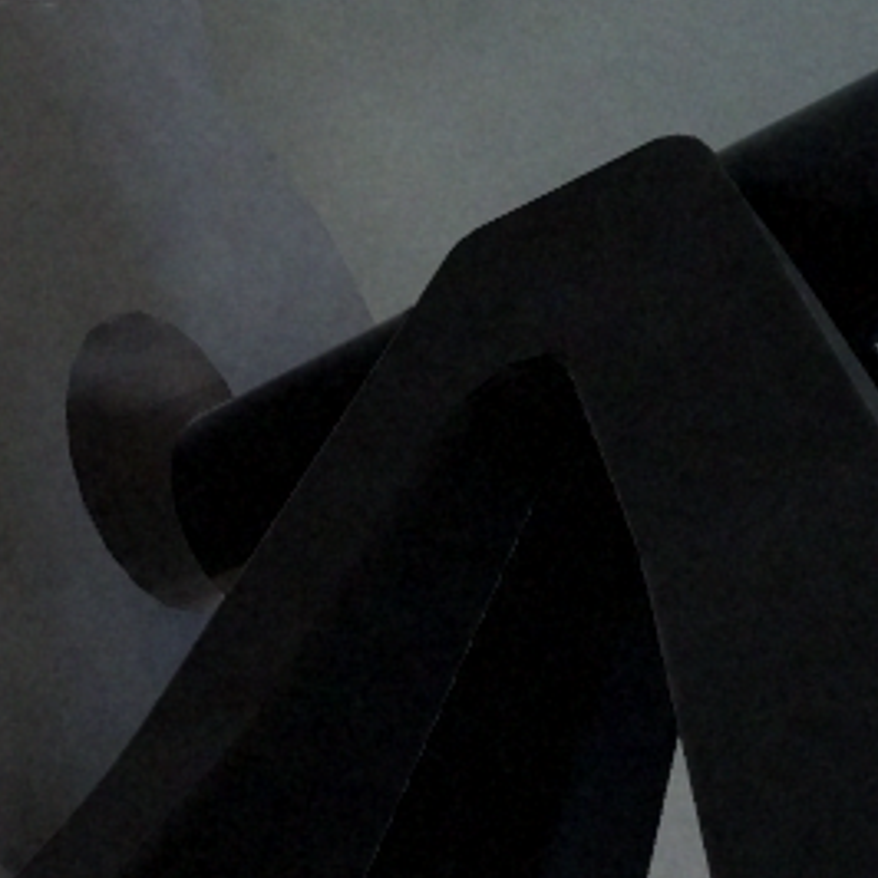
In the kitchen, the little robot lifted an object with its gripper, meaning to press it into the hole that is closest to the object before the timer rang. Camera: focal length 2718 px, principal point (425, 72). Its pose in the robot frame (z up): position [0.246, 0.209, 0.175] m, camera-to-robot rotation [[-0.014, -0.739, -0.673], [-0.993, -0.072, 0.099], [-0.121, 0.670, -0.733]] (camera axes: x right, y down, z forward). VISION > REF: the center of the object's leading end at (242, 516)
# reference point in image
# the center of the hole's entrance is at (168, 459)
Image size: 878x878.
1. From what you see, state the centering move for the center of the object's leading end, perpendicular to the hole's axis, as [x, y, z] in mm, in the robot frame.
[2.7, 1.8, -2.5]

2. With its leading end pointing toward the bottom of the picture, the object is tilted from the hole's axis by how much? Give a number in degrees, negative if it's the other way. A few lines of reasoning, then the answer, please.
Leading end at (242, 516)
30 mm back along its center line: (729, 278)
If it were straight, that would be at (750, 343)
The difference has a component of 68.0 px toward the top of the picture
At about 21.41 px/mm, that's 68.0 / 21.41 = 3.2 mm
Its rear end leans asin(3.2 / 30) = 6° that way, so its leading end points toward the bottom of the picture
=> 6

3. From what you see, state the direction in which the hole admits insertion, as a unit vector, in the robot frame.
[-0.55, 0.84, 0.00]

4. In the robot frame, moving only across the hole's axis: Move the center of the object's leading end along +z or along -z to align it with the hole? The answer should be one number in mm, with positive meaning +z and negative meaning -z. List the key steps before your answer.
Move toward the bottom of the picture ≈ -4.1 mm, along [-0.62, -0.40, 0.67]
Move to the far side ≈ -0.4 mm, along [-0.56, -0.37, -0.74]
z: -4.1 × 0.67 + -0.4 × -0.74 = -2.5 mm
=> -2.5

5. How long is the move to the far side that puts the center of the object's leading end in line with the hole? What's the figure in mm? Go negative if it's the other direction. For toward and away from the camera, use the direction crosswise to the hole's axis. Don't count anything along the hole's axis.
-0.4

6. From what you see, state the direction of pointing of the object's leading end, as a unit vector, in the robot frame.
[-0.60, 0.80, 0.09]
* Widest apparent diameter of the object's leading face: 218 px
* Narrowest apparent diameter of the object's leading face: 116 px
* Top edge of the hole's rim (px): (119, 311)
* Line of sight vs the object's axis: 58 deg
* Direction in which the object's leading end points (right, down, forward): [-0.79, 0.44, 0.42]
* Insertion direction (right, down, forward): [-0.82, 0.34, 0.45]
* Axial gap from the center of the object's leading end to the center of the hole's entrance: 3.0 mm
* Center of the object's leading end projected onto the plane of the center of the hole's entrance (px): (197, 532)
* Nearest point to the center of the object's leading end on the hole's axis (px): (213, 443)
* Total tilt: 6 deg
